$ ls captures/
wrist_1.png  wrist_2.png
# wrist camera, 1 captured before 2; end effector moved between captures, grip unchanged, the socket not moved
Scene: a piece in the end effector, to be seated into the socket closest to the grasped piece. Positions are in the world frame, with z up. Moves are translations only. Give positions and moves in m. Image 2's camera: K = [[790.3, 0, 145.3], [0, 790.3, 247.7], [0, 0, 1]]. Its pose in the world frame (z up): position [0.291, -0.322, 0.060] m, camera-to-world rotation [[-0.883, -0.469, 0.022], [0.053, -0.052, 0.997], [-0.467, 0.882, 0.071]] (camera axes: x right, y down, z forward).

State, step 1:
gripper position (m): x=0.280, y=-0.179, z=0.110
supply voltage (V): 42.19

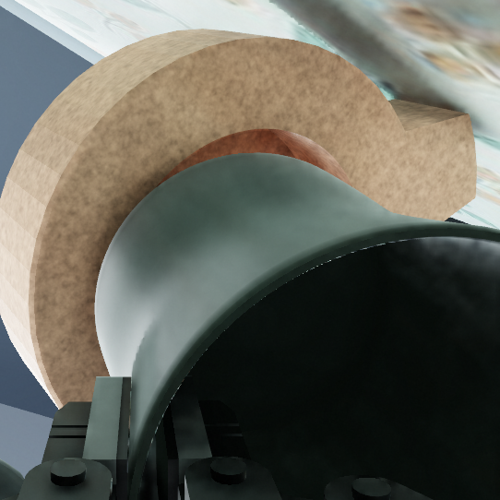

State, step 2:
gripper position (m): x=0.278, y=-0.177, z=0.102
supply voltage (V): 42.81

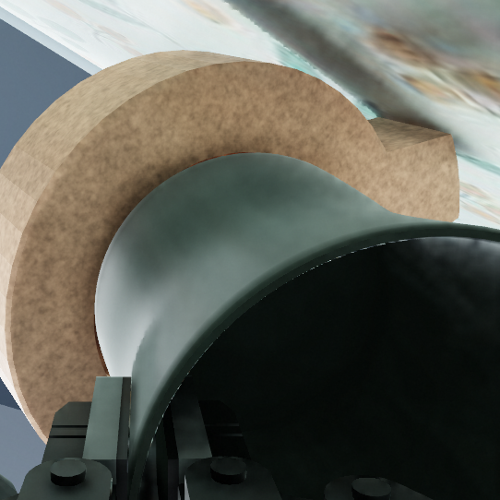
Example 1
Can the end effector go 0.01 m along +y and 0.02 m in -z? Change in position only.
x=0.000, y=0.010, z=-0.020
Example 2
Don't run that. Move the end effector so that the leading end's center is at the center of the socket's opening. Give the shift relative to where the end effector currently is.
x=0.003, y=0.015, z=0.002
